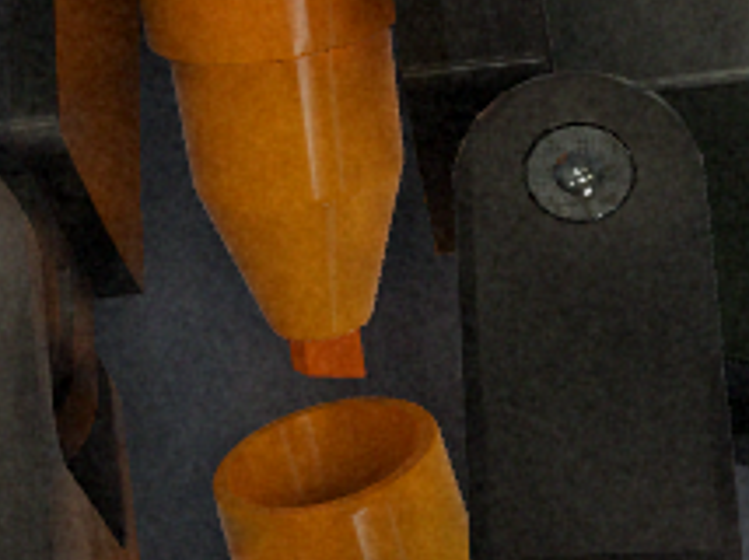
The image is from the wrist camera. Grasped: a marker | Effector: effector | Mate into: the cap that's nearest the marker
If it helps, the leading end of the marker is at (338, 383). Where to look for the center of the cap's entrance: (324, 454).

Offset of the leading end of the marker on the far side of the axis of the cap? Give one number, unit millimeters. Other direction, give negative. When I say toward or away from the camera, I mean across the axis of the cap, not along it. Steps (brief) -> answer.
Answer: Leading end at (338, 383), cap at (324, 454)
Gap along the axis ≈ 4.1 mm
Pushed straight in, it lands at (353, 435)
Its miss has a component of 10.0 px away from the camera
Scale that way ≈ 6.6 px/mm
Offset = 10.0 / 6.6 = 1.5 mm
So: 1.5
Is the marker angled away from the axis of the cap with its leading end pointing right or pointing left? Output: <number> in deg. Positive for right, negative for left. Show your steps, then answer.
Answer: Leading end at (338, 383)
20 mm back along its center line: (296, 109)
If it were straight, that would be at (260, 116)
The difference has a component of 37.2 px right
At about 15.38 px/mm, that's 37.2 / 15.38 = 2.4 mm
Its rear end leans asin(2.4 / 20) = 7° that way, so its leading end points left
So: -7
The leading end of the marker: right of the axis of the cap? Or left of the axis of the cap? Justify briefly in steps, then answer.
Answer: Leading end at (338, 383), cap at (324, 454)
Gap along the axis ≈ 4.1 mm
Pushed straight in, it lands at (353, 435)
Its miss has a component of 33.2 px right
Scale that way ≈ 14.56 px/mm
Offset = 33.2 / 14.56 = 2.3 mm
So: right
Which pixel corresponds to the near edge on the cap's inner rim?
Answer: (337, 500)
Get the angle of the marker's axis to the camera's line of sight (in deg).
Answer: 64°
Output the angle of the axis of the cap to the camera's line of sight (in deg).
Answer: 63°
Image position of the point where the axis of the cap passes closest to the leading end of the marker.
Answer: (308, 402)
